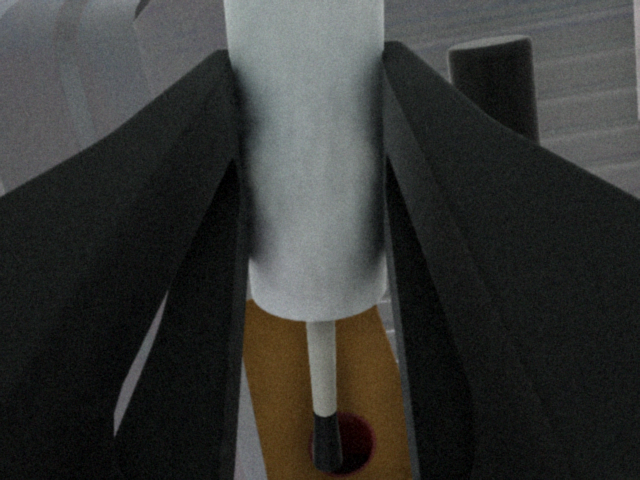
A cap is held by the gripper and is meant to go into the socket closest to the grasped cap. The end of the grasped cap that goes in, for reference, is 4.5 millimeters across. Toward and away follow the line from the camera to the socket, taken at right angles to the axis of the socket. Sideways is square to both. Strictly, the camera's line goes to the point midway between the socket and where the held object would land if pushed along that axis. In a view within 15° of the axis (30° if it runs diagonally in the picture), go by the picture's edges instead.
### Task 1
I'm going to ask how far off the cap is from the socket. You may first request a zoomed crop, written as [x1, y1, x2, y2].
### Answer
[170, 220, 430, 480]
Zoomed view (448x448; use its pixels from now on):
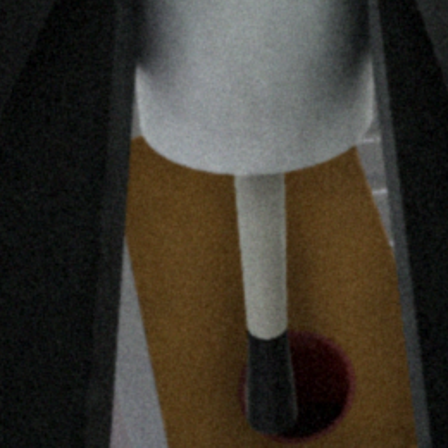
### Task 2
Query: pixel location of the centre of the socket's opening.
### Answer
(296, 385)
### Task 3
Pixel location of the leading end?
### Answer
(272, 418)
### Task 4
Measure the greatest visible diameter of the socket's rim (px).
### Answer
108 px
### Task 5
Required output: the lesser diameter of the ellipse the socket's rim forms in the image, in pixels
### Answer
100 px
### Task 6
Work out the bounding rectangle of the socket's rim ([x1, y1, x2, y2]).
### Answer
[244, 336, 349, 437]
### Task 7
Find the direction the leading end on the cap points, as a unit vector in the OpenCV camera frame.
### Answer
[0.04, 0.91, 0.42]
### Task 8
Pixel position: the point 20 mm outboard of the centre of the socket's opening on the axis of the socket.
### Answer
(258, 287)
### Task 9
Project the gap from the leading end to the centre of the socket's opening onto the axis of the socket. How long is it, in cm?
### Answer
0.56 cm
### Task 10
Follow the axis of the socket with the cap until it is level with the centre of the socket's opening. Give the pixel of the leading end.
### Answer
(282, 442)
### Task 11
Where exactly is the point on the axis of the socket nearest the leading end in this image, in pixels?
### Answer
(286, 360)
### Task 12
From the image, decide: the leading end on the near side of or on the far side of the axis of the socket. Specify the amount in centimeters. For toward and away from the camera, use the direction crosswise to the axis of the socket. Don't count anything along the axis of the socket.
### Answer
near side, 0.46 cm
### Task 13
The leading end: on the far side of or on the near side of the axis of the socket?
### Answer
near side
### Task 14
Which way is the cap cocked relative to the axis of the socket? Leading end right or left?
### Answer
left
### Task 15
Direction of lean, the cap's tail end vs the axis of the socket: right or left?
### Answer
right
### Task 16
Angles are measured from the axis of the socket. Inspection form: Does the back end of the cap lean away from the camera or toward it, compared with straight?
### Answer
The back end leans 22.7° away from the camera.
